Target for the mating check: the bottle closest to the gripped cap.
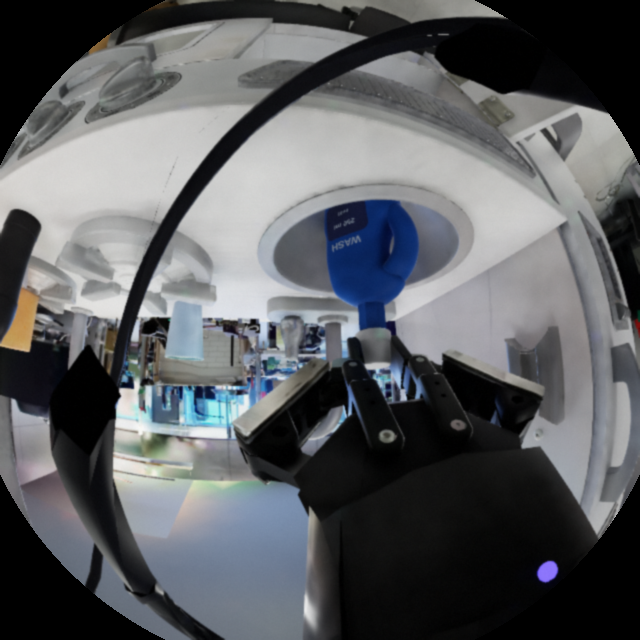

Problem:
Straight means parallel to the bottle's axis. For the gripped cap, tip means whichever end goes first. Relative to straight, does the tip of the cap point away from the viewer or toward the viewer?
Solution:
away
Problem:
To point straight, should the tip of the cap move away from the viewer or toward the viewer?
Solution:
toward
